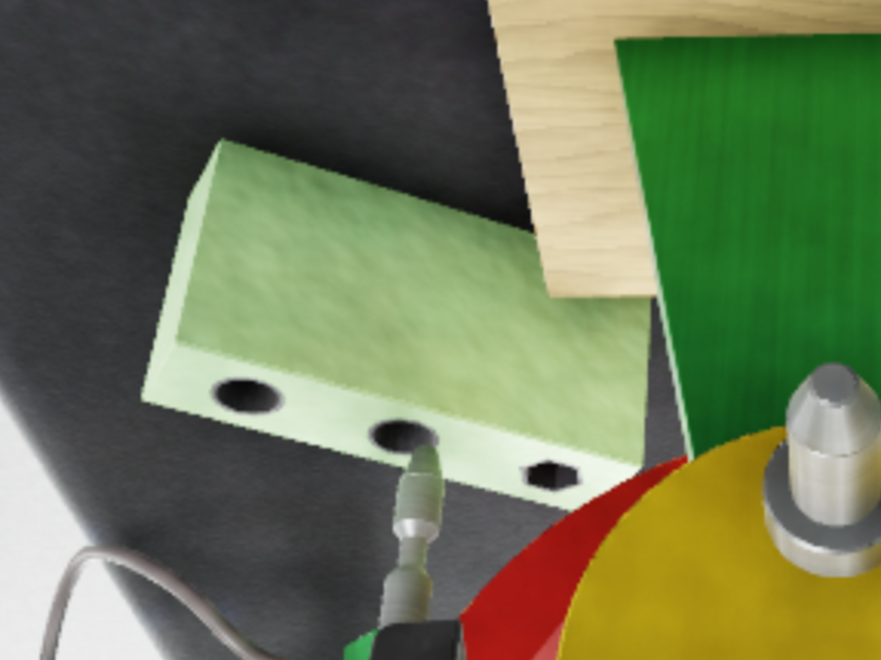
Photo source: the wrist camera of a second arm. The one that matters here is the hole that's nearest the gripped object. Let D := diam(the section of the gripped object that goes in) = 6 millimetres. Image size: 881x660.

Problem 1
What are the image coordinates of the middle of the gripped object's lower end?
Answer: (426, 449)
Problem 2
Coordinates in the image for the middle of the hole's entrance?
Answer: (403, 437)
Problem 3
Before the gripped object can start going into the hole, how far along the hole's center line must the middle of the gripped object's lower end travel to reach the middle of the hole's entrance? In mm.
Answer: 1.8 mm
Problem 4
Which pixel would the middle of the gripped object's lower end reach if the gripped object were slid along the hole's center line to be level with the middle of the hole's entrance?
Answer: (428, 437)
